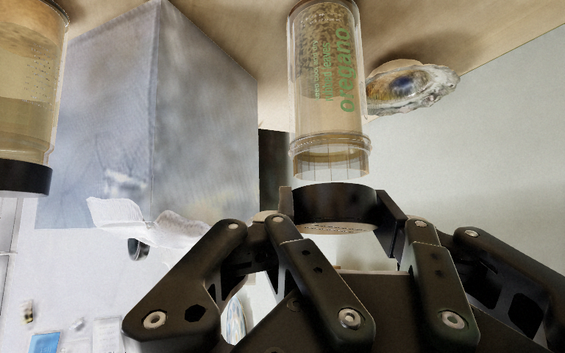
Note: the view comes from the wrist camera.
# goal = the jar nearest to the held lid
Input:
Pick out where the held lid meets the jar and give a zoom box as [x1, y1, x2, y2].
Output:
[260, 120, 400, 260]
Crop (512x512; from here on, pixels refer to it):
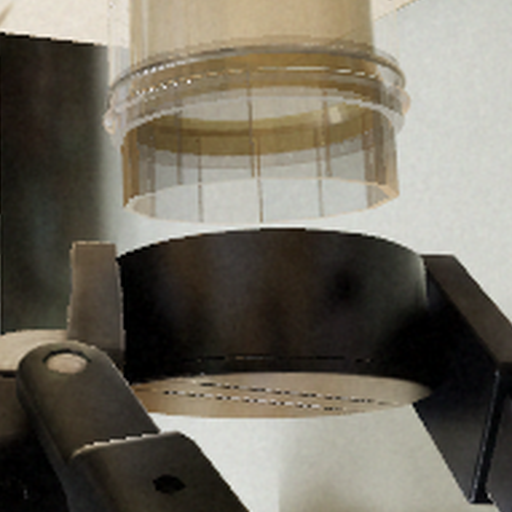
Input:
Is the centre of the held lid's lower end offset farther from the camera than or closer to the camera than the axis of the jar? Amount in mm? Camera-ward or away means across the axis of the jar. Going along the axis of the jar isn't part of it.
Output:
Unclear from this view: probably between 4.0 mm closer and 7.0 mm farther. I'd look again from closer, or from another side.
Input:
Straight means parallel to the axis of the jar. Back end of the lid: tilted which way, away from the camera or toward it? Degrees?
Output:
Toward the camera, 8.7°
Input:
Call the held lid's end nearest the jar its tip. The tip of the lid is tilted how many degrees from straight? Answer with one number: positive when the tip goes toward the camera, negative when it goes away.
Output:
-8.7°
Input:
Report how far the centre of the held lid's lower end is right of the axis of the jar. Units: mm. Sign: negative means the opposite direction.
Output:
-0.3
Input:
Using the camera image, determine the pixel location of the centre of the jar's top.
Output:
(257, 204)
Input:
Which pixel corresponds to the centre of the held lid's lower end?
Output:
(259, 274)
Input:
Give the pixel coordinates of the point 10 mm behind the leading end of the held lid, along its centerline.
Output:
(262, 336)
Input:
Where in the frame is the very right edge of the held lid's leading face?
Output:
(422, 268)
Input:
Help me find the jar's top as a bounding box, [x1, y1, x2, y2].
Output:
[124, 177, 398, 225]
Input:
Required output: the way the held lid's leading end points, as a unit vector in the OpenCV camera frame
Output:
[0.01, -0.95, 0.32]
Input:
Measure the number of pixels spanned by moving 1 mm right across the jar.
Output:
6.3
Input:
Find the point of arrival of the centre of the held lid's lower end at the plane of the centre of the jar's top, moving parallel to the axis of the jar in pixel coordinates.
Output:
(255, 203)
